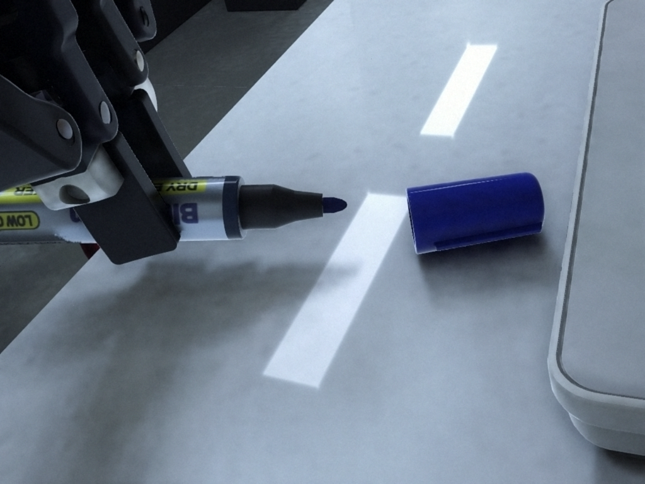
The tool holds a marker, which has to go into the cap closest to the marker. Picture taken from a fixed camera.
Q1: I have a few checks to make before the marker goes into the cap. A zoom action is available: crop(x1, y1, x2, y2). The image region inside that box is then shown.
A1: crop(240, 90, 470, 320)
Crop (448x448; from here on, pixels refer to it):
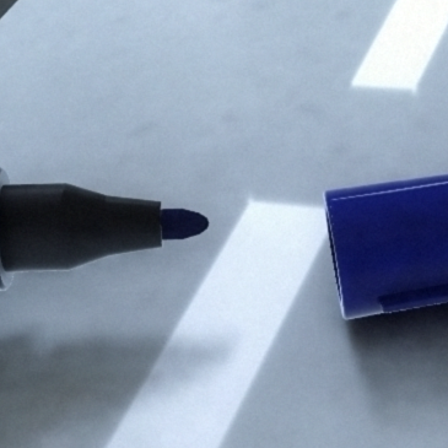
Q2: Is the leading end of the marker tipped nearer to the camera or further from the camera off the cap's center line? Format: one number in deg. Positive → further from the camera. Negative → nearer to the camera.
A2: 1
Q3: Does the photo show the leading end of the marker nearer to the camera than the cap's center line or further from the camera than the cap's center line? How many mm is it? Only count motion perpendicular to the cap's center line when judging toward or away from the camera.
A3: Unclear from this view: probably between 10.0 mm nearer and 8.0 mm further. A closer look or another angle would help.
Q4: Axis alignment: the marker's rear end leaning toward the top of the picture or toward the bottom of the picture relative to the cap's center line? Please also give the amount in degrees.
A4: up, 8°
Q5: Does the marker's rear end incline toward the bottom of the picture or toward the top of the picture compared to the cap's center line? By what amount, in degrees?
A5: up, 8°
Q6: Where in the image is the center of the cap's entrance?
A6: (333, 255)
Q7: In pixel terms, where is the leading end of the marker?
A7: (209, 223)
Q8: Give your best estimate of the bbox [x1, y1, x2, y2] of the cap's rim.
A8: [325, 208, 341, 302]
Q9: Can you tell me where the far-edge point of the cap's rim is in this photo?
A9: (331, 254)
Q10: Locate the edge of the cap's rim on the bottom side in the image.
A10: (341, 302)
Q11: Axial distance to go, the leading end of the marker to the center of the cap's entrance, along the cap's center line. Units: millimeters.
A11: 16.9 mm
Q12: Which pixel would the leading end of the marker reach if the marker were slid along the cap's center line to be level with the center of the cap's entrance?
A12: (323, 204)
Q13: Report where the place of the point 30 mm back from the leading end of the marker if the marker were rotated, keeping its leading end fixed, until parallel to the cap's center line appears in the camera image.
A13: (11, 256)
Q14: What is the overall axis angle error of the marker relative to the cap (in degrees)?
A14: 8°
